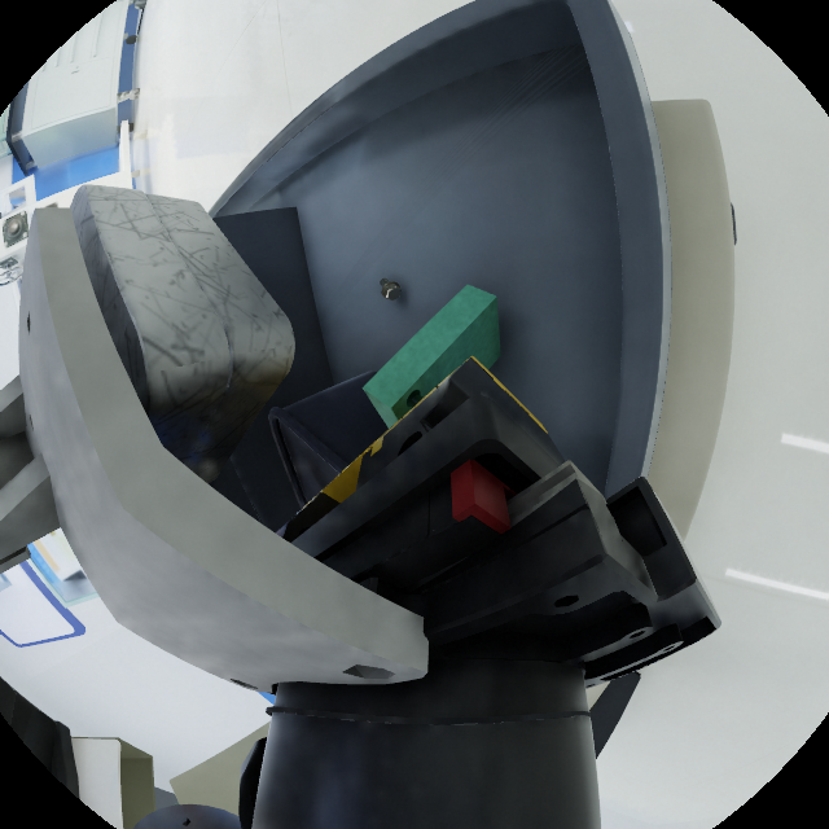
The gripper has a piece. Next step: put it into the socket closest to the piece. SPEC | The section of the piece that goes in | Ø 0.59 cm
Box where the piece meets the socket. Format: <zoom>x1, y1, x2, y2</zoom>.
<zoom>340, 340, 470, 470</zoom>
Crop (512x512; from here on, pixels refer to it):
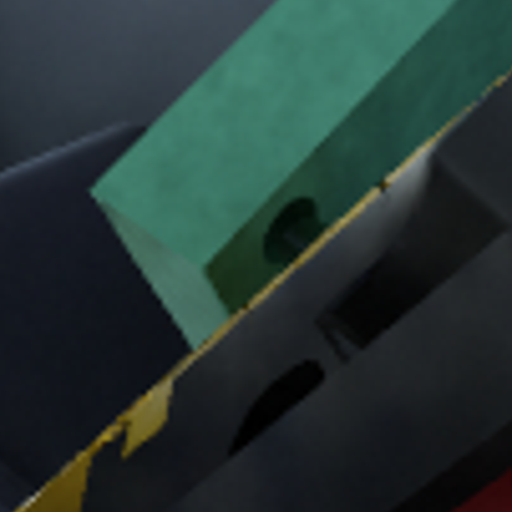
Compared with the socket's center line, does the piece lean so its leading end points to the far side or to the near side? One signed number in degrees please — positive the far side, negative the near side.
10
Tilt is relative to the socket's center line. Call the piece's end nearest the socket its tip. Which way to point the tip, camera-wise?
Toward the camera.
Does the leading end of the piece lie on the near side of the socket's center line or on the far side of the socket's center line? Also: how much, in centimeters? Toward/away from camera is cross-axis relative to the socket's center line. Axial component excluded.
Far side, 0.18 cm
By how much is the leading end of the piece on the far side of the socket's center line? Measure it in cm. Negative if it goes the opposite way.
0.18
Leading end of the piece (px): x=301, y=242
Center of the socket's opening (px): x=290, y=231
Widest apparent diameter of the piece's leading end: 58 px
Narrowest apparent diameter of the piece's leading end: 37 px
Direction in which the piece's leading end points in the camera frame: [-0.63, -0.46, 0.63]
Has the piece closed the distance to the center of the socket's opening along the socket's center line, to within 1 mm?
Yes
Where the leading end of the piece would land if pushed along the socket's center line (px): x=295, y=238
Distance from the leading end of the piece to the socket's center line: 0.18 cm
